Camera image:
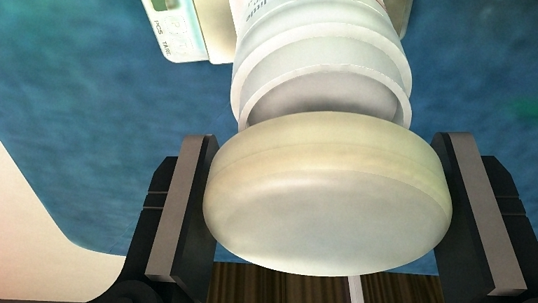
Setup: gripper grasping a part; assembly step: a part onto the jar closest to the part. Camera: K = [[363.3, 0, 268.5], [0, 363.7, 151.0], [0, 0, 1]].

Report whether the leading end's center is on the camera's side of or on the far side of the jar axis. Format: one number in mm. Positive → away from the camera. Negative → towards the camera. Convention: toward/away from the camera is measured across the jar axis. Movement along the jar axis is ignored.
4.7
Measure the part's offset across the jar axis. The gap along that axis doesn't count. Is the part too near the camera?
No
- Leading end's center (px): (321, 187)
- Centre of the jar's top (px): (323, 132)
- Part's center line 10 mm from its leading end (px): (321, 224)
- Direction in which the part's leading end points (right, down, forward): [0.08, -0.80, 0.60]
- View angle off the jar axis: 50°
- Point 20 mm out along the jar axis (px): (331, 199)
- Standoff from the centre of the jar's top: 13.6 mm
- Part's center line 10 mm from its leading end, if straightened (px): (325, 224)
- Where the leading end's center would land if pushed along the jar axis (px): (316, 144)
